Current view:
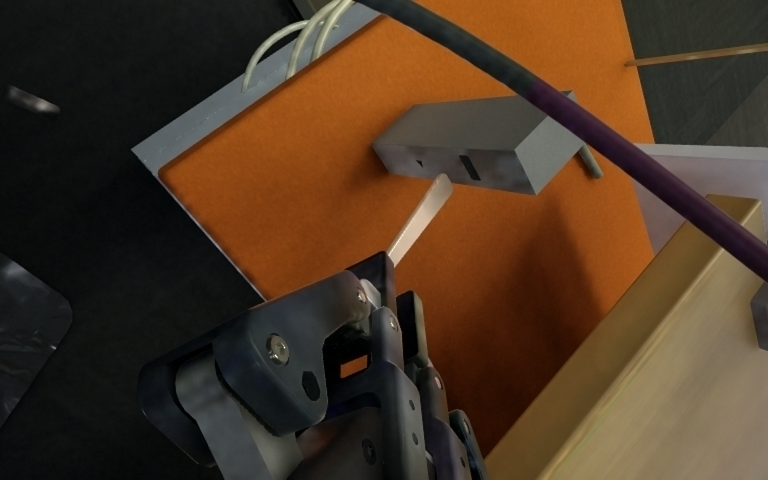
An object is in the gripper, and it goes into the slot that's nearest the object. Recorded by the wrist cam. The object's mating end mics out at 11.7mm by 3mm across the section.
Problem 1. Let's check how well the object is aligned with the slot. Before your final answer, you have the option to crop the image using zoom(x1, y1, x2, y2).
zoom(370, 120, 500, 250)
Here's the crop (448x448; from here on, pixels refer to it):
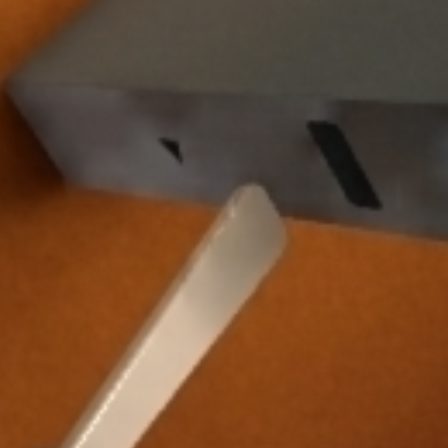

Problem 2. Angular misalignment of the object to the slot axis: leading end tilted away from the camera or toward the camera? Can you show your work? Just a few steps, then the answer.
If it were straight, the object would be seen about 65° from end-on
It's seen about 47° from end-on
Its back end leans 65 - 47 = 18° toward the camera, so its leading end points away from the camera
Final answer: away

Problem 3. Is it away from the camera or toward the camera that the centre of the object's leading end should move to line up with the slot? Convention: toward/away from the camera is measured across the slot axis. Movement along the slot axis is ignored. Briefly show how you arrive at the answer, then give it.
Leading end at (268,208), slot at (344,165)
Gap along the axis ≈ 11.8 mm
Pushed straight in, it lands at (321,156)
Its miss has a component of 10.0 px away from the camera
Scale that way ≈ 3.29 px/mm
Offset = 10.0 / 3.29 = 3.0 mm
Final answer: toward

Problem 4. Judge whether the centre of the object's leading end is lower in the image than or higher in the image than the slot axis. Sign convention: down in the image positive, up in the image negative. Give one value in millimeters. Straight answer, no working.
-3.3
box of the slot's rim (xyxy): [303, 120, 385, 210]
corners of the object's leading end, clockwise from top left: (244,180), (260,177), (293,236), (276,239)
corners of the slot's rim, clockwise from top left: (303,120), (336,122), (385,210), (351,206)
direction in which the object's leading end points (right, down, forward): [0.51, -0.67, 0.53]
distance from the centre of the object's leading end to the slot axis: 4.5 mm
